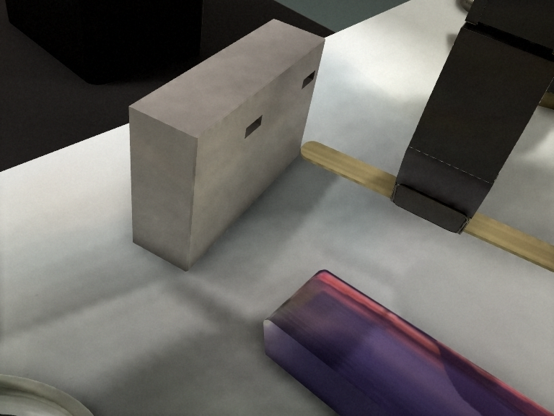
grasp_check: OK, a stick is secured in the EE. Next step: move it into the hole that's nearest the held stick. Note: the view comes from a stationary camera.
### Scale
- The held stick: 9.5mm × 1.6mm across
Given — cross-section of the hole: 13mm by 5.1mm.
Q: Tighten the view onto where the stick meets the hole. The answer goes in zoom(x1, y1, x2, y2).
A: zoom(220, 40, 390, 210)
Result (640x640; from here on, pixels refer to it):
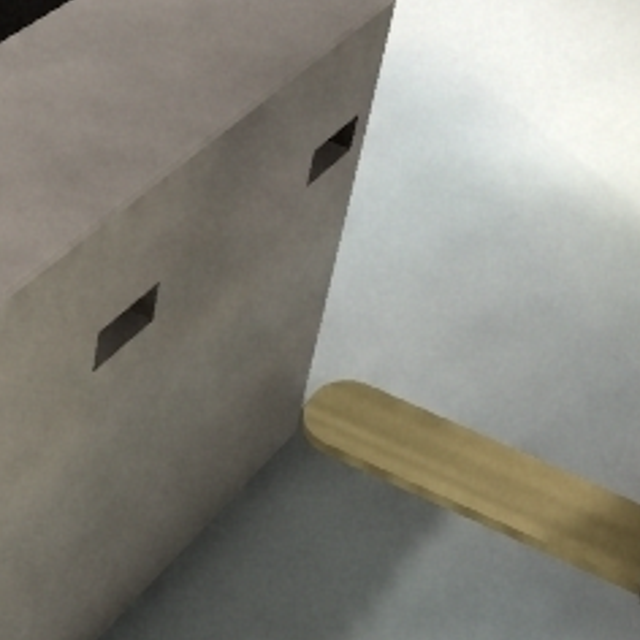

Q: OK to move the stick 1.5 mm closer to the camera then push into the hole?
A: Not yet. Twist the stick 14 deg clockwise, as seen from its rear end. Then make that move, and push it straight in.

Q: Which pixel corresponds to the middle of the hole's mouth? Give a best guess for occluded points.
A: (126, 326)

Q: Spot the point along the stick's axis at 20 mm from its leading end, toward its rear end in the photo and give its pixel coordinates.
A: (481, 478)

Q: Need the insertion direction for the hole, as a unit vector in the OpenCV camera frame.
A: [-0.87, -0.42, 0.26]

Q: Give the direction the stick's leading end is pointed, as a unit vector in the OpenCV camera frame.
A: [-0.86, -0.42, 0.28]

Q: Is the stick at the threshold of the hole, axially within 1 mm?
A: No

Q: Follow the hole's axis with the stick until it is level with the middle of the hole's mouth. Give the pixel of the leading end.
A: (133, 323)

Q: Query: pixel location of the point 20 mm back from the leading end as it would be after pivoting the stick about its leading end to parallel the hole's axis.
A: (481, 479)
